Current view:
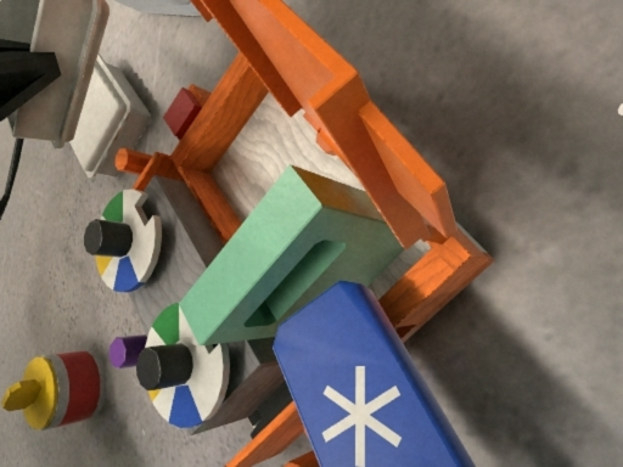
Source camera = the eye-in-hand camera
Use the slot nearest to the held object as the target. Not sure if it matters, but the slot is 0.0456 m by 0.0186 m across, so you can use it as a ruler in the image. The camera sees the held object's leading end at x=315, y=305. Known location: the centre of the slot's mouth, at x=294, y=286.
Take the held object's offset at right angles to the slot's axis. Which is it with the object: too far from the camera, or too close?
Too far from the camera, 8 mm.

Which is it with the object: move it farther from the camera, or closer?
Move it closer to the camera, 8 mm.

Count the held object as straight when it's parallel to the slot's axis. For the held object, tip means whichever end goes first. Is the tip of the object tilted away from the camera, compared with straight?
Yes

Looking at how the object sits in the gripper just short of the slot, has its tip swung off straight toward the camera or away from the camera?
Its tip has swung 6.0° away from the camera.

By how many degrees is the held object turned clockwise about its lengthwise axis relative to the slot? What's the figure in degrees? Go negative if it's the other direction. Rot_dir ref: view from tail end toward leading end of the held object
+12.3

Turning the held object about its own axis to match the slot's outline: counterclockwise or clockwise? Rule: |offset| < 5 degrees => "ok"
counterclockwise

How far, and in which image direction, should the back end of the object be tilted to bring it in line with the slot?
7.4° to the right

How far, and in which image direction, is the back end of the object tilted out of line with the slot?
7.4° to the left
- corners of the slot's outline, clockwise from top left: x=319, y=238, x=349, y=243, x=273, y=324, x=239, y=327
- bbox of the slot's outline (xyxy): [239, 238, 349, 327]
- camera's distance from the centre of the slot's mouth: 16.4 cm
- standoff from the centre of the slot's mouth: 8 mm
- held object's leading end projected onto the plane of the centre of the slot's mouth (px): x=304, y=289
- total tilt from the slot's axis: 9.5 degrees
